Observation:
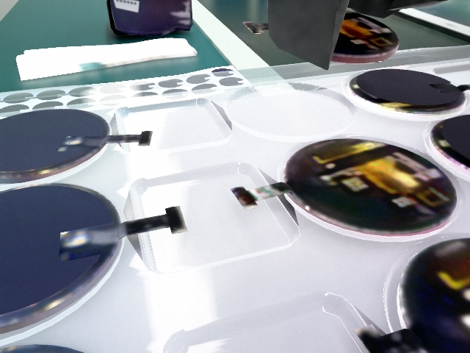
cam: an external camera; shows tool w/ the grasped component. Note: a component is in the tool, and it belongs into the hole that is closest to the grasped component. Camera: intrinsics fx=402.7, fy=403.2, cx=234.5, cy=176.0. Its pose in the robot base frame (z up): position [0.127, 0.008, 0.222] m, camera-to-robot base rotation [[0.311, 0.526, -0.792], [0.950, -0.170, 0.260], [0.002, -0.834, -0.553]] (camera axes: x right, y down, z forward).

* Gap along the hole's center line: 24 mm
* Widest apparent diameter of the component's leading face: 131 px
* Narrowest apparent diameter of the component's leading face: 47 px
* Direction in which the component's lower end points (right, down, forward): [-0.09, 0.76, 0.65]
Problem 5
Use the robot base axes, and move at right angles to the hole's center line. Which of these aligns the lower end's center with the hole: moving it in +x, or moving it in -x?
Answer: +x
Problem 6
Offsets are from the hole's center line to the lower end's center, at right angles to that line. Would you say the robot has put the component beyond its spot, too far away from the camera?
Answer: Yes
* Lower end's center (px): [331, 36]
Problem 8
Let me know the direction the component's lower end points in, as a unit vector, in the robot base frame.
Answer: [-0.14, -0.04, -0.99]
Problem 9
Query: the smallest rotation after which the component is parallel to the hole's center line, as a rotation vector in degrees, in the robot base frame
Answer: [2, -8, 0]
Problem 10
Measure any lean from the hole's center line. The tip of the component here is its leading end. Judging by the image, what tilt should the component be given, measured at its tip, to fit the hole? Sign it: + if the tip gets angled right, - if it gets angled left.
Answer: 6°
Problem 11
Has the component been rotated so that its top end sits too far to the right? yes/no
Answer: yes
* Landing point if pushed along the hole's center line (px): [323, 99]
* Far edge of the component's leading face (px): [332, 15]
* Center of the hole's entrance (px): [289, 105]
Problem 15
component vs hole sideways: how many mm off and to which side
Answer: 13 mm, right
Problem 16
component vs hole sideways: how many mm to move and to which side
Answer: 13 mm, left
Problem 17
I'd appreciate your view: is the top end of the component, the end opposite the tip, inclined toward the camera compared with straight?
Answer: Yes
